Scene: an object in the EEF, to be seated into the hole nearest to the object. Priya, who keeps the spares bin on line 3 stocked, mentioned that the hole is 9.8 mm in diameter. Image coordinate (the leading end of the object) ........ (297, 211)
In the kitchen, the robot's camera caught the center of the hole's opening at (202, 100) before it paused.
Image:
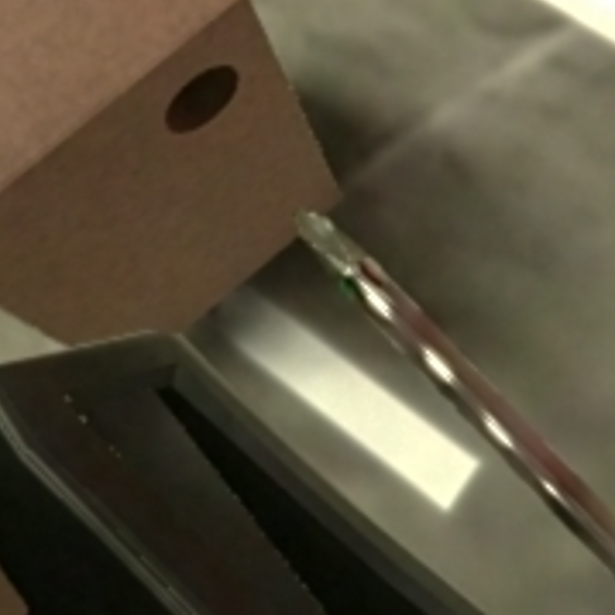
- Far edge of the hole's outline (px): (216, 116)
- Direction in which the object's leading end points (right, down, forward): [-0.66, -0.70, 0.27]
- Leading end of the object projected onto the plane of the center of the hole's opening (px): (210, 111)
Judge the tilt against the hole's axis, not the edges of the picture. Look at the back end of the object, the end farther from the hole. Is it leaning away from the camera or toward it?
Toward it
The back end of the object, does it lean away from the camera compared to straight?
No
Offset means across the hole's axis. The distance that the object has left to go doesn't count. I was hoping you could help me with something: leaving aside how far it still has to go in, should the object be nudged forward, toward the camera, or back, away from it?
forward
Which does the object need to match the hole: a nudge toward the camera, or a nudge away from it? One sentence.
It needs a nudge toward the camera.
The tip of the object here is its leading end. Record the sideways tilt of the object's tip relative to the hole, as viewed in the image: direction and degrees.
Left, 2°
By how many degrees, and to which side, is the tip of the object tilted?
2° to the left
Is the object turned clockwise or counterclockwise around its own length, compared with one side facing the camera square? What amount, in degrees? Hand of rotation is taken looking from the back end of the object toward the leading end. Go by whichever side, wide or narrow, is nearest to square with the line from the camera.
Unclear from this view: somewhere between 32° clockwise and 8° counterclockwise. A closer look or another angle would help.
